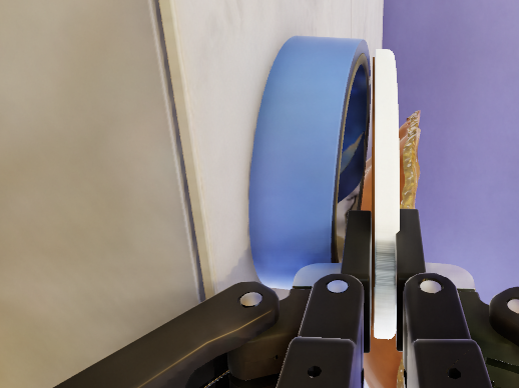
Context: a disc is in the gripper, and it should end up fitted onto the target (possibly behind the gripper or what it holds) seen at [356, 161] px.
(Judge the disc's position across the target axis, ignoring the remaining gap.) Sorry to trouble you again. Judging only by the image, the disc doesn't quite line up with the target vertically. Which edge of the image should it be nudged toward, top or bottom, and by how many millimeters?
Top, 8.6 mm
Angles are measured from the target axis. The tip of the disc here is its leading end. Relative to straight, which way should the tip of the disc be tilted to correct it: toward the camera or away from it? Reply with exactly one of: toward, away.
away
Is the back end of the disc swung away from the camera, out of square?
Yes
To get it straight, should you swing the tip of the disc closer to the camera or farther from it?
farther
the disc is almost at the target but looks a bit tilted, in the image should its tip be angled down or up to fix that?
its tip should be angled up.
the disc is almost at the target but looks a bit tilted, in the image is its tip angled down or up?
its tip is angled down.
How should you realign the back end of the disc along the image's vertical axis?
Tilt it down
